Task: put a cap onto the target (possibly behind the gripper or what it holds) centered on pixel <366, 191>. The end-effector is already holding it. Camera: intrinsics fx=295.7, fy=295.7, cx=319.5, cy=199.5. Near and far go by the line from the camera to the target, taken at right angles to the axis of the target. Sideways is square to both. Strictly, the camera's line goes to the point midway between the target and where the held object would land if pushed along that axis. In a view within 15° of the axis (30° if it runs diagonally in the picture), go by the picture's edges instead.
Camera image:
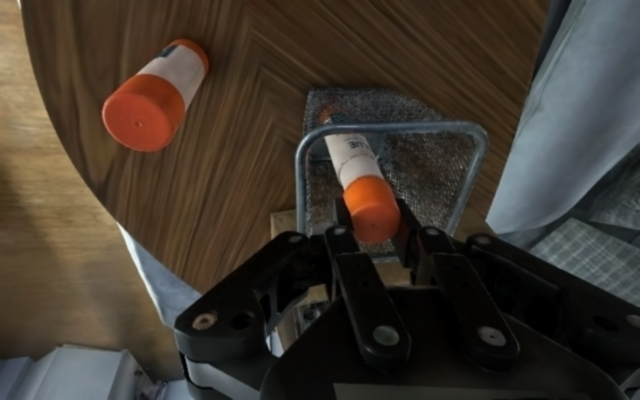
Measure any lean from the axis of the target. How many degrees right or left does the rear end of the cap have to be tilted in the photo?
5° right.
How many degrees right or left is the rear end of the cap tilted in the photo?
5° left.
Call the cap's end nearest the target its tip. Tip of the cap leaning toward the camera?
No
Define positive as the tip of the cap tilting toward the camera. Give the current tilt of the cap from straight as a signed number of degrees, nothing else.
-6
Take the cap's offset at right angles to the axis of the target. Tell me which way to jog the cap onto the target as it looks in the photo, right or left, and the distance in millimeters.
Right, 1 millimeter
